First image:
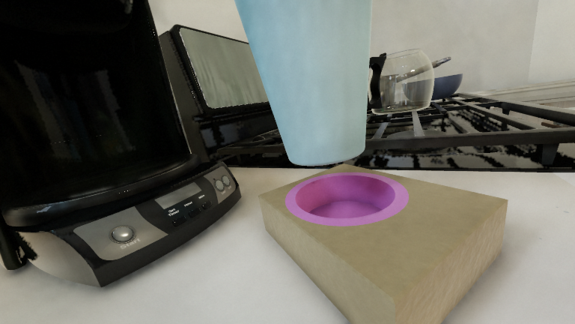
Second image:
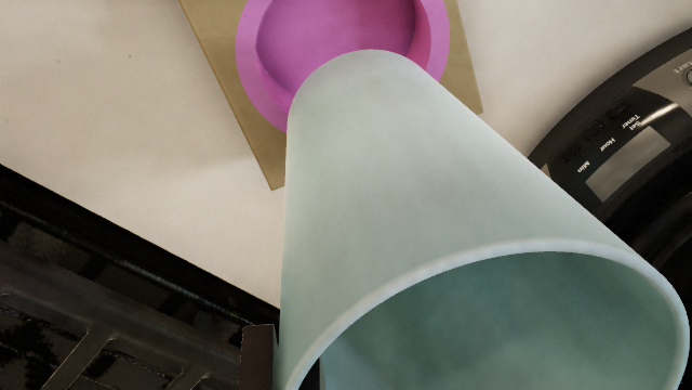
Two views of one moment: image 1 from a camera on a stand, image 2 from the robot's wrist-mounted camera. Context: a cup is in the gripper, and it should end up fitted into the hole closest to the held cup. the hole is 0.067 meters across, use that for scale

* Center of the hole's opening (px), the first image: (341, 192)
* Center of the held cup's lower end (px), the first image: (325, 154)
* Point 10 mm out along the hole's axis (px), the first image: (340, 179)
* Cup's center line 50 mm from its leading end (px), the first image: (315, 84)
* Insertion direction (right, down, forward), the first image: [0.16, 0.95, 0.26]
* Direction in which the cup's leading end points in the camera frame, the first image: [0.19, 0.95, 0.26]
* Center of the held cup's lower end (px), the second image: (363, 119)
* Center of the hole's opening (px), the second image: (344, 51)
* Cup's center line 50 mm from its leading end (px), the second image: (396, 197)
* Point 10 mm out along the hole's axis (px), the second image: (349, 62)
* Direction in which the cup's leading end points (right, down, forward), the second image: [-0.18, -0.56, 0.81]
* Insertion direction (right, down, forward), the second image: [-0.16, -0.56, 0.82]
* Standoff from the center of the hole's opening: 25 mm
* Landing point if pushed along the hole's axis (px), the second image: (351, 89)
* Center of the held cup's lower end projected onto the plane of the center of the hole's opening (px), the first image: (329, 185)
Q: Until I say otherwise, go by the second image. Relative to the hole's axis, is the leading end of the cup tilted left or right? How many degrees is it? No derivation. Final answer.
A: Left, 1 deg
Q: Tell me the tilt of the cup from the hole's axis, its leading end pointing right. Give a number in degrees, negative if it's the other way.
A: -1
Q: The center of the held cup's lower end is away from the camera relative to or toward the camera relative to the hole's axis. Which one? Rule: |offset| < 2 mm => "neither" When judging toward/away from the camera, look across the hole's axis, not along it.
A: Away
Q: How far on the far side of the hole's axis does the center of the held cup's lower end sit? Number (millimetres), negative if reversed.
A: 16
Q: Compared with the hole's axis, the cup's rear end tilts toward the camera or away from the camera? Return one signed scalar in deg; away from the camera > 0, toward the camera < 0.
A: 1
